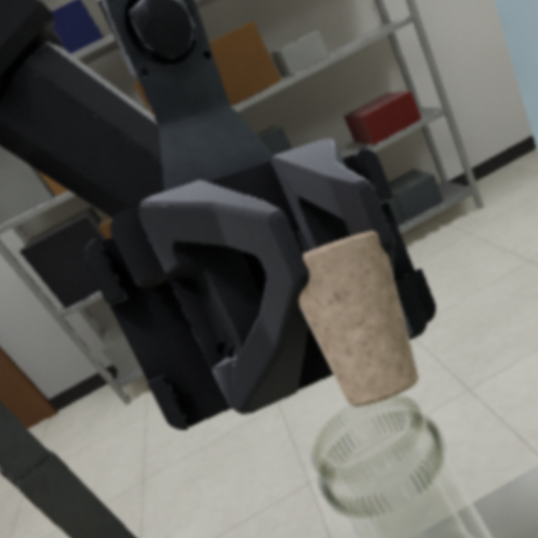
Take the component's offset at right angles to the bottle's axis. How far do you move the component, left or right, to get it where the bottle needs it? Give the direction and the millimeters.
8.3 mm left

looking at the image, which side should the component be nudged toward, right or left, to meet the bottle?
left

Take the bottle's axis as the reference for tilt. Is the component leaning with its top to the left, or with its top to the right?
Top to the right

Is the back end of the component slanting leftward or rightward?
It slants rightward.

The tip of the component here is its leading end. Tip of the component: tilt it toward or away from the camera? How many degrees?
Away, 20.9°

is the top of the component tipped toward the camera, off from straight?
no
